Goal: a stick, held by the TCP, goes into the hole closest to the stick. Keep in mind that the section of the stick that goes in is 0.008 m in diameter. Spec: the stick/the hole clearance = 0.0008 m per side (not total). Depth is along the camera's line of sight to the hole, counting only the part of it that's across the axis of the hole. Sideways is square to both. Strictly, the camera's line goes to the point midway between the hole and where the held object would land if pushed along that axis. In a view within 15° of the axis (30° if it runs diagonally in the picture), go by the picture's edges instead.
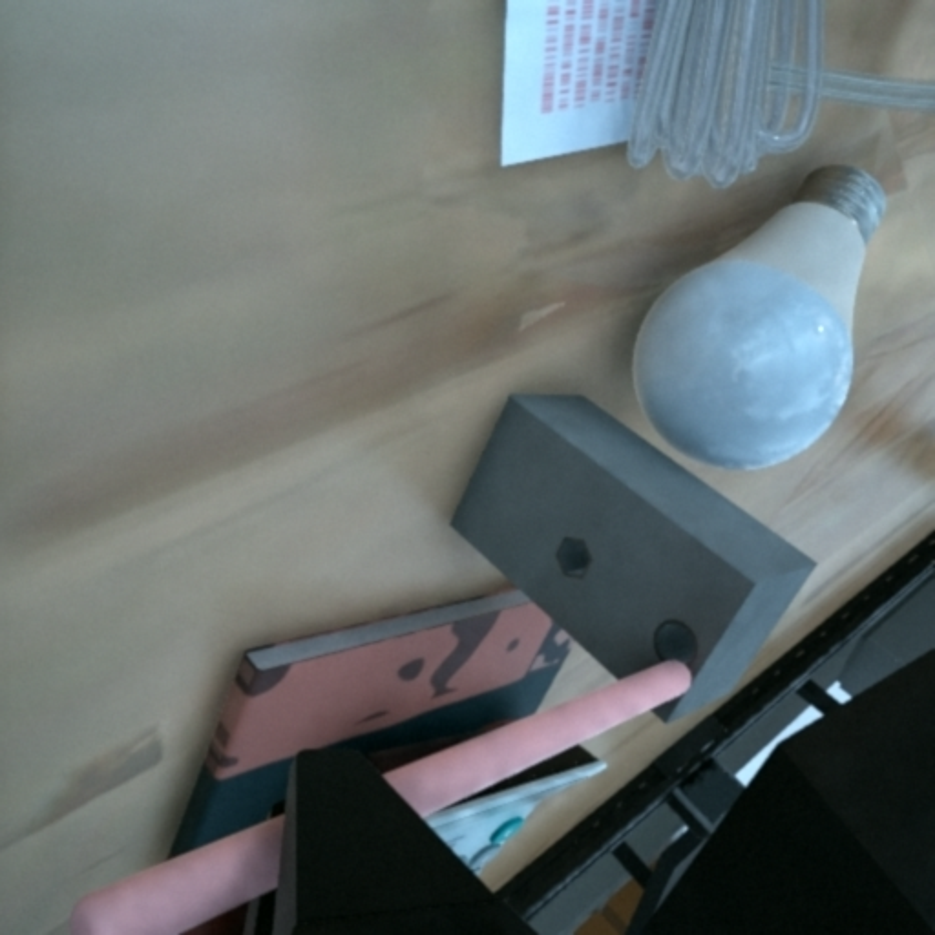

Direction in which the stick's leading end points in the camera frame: [0.66, -0.04, 0.75]
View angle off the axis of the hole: 32°
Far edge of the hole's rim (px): (659, 651)
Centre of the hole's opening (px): (675, 644)
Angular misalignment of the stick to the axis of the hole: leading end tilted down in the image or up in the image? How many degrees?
0°
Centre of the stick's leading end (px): (678, 675)
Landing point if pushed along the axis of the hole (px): (682, 673)
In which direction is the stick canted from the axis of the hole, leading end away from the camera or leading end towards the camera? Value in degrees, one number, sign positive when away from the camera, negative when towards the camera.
0
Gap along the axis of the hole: 2 mm
